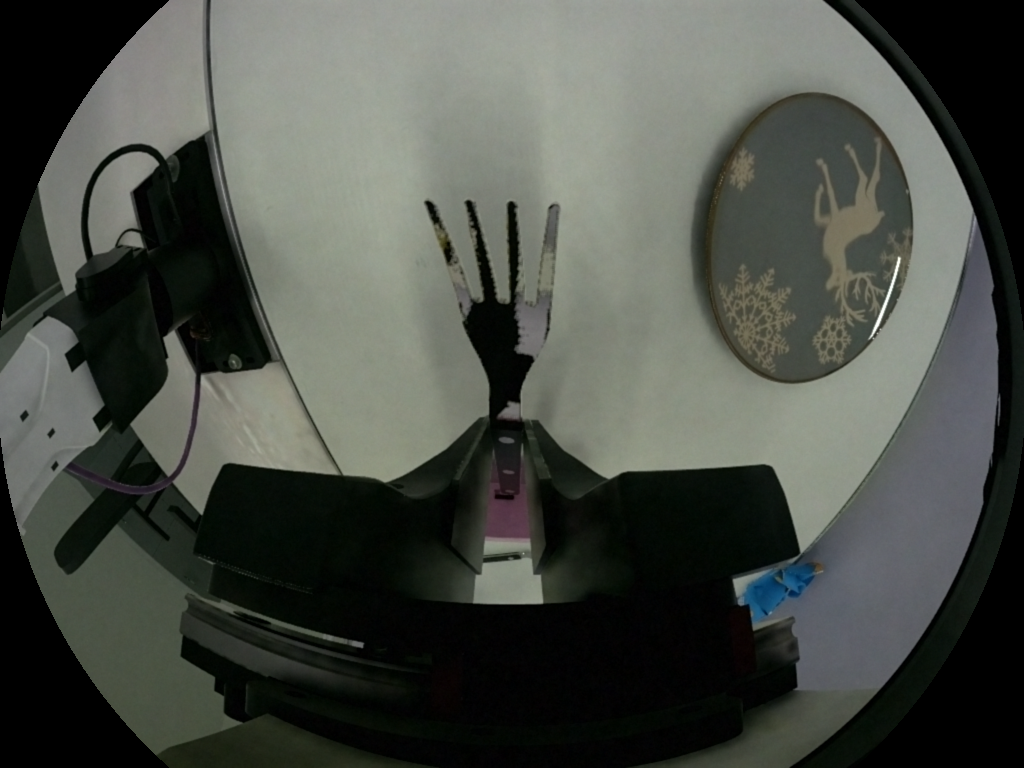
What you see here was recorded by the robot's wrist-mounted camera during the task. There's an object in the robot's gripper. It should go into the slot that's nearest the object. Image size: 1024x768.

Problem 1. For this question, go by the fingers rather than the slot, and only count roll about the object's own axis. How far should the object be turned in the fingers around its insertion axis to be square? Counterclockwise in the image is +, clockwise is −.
7°
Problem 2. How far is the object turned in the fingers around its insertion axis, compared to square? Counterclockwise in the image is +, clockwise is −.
-7°
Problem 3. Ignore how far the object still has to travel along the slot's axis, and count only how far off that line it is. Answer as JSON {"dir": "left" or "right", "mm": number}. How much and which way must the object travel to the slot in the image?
{"dir": "left", "mm": 4.7}
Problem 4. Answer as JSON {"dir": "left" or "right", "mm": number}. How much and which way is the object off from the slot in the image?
{"dir": "right", "mm": 4.7}
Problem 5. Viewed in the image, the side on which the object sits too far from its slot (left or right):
Right
